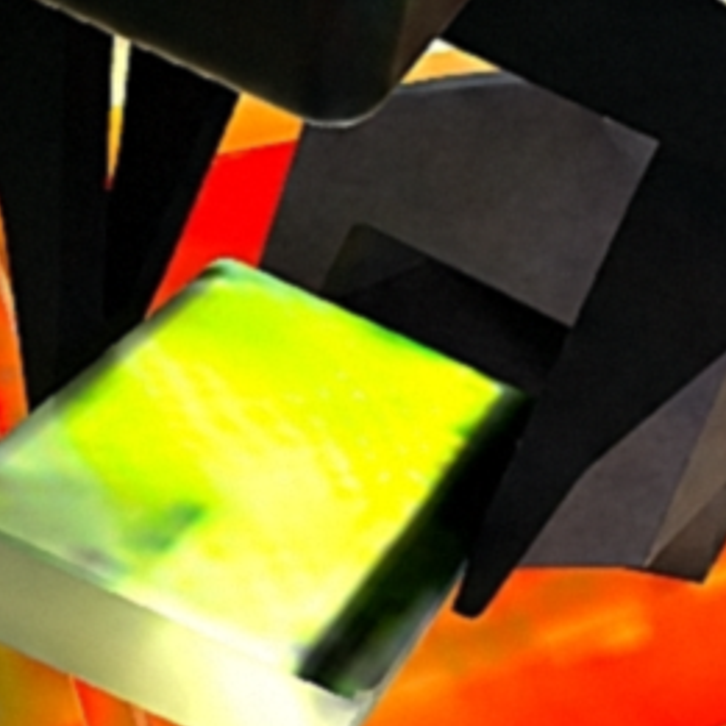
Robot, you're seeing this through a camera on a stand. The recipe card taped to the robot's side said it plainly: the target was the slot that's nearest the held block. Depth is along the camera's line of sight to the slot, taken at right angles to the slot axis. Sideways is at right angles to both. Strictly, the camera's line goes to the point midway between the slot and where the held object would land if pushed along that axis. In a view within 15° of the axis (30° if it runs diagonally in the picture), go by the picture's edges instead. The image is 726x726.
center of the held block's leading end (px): [373, 371]
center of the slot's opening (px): [476, 337]
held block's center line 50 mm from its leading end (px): [187, 572]
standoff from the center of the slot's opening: 35 mm
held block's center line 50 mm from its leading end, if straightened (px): [151, 484]
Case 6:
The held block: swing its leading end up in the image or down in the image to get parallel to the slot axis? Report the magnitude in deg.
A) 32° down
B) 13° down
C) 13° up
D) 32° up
B
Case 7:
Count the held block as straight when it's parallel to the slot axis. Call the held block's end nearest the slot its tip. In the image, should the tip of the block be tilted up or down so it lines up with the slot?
down
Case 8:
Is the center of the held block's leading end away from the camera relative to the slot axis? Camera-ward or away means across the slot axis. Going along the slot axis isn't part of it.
no
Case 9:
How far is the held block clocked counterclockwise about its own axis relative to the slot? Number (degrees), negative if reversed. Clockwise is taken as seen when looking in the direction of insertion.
-2
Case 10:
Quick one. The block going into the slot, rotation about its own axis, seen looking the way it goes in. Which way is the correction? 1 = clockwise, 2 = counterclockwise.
2
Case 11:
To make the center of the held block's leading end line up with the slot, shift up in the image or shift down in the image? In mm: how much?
down, 3 mm
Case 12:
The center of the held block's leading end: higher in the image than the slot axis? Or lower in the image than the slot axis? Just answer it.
higher
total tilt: 13°
